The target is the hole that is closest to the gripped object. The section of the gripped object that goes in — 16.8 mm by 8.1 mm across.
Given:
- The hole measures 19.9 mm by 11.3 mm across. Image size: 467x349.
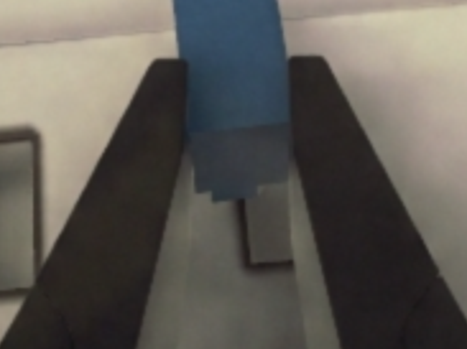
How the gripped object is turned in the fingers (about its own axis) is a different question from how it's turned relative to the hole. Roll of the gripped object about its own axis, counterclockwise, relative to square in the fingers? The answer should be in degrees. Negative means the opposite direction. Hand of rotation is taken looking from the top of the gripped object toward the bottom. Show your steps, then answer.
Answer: Across its bottom, its midline runs from (203, 142) to (264, 134)
Square in the fingers, that would run from (203, 138) to (265, 137)
So it's rolled about 7° counterclockwise
=> 7
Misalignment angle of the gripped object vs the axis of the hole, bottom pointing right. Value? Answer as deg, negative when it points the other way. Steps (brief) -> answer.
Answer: Bottom at (234, 138)
20 mm back along its center line: (231, 68)
If it were straight, that would be at (230, 72)
The difference has a component of 1.9 px right
At about 8.52 px/mm, that's 1.9 / 8.52 = 0.2 mm
Its top leans asin(0.2 / 20) = 1° that way, so its bottom points left
=> -1
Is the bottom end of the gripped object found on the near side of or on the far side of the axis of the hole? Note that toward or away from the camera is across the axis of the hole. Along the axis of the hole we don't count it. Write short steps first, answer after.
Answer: Bottom at (234, 138), hole at (286, 185)
Gap along the axis ≈ 4.3 mm
Pushed straight in, it lands at (235, 151)
Its miss has a component of 35.5 px to the far side
Scale that way ≈ 7.24 px/mm
Offset = 35.5 / 7.24 = 4.9 mm
=> Far side
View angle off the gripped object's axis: 24 degrees
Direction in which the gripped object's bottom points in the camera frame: [-0.01, 0.55, 0.83]
